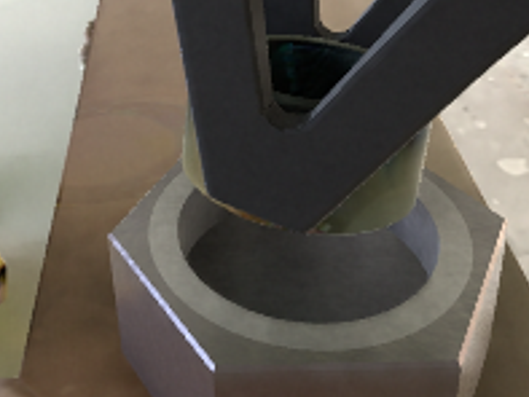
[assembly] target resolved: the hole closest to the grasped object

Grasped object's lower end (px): (295,176)
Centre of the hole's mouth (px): (303,226)
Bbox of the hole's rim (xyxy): [177, 152, 439, 323]
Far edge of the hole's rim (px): (304,152)
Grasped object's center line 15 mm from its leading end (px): (309,85)
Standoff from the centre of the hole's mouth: 4.3 mm
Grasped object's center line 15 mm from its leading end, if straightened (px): (296,92)
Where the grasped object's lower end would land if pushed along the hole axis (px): (295,198)
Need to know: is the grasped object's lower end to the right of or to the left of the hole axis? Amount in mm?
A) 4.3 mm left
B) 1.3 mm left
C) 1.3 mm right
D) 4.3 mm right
B
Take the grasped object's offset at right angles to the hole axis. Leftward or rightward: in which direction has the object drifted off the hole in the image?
Leftward
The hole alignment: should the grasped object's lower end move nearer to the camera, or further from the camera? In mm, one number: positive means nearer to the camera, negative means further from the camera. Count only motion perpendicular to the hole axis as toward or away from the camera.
6.4
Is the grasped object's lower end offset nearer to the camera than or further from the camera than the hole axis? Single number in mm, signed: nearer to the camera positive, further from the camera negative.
-6.4
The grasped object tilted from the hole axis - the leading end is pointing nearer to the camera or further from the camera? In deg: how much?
Nearer, 10°
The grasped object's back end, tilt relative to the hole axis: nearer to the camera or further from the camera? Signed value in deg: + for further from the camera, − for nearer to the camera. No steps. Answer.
10
